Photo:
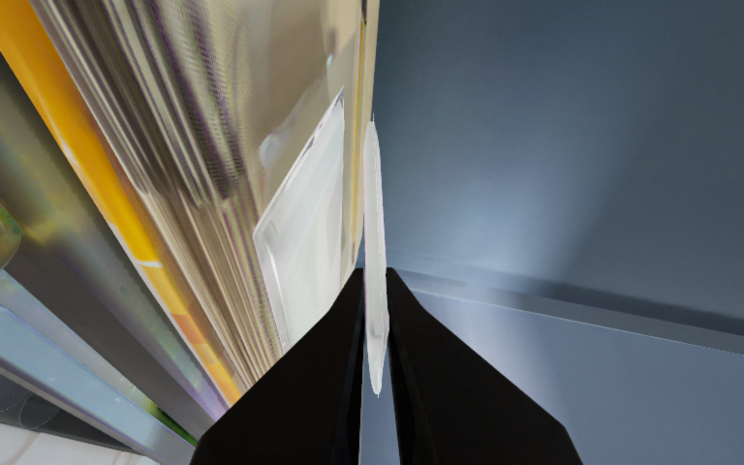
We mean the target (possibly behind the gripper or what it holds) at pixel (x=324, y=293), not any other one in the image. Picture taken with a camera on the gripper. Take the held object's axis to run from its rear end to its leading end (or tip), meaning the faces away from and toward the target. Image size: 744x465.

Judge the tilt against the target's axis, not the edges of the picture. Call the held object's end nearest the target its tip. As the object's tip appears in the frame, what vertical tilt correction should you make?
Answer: Tip tilted up
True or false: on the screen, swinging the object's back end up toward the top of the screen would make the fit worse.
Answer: True
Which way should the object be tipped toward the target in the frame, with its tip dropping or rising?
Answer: rising
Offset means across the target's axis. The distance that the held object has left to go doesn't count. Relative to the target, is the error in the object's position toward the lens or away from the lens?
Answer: Away from the lens
